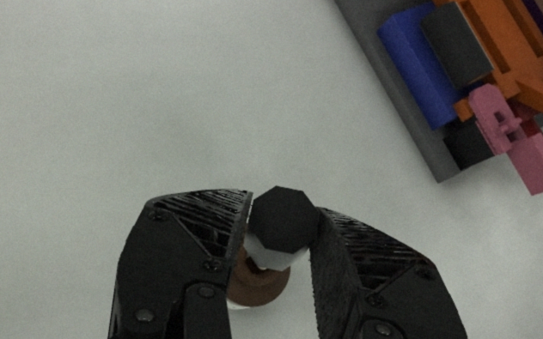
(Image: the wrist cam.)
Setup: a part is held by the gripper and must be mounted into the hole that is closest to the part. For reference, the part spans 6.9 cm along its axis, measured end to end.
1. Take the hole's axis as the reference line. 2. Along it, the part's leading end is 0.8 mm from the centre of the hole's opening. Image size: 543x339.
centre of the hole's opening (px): [260, 260]
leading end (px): [262, 265]
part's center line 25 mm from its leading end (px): [268, 252]
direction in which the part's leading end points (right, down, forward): [-0.10, 0.37, 0.92]
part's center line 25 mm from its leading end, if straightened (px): [281, 258]
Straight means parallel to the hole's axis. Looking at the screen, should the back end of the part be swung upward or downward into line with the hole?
downward
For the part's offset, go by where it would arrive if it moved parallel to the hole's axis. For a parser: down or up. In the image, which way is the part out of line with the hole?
down
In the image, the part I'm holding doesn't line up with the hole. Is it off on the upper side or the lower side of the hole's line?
lower
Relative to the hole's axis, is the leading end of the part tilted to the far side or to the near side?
far side
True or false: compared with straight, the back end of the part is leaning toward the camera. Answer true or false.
true
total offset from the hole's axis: 2.6 mm
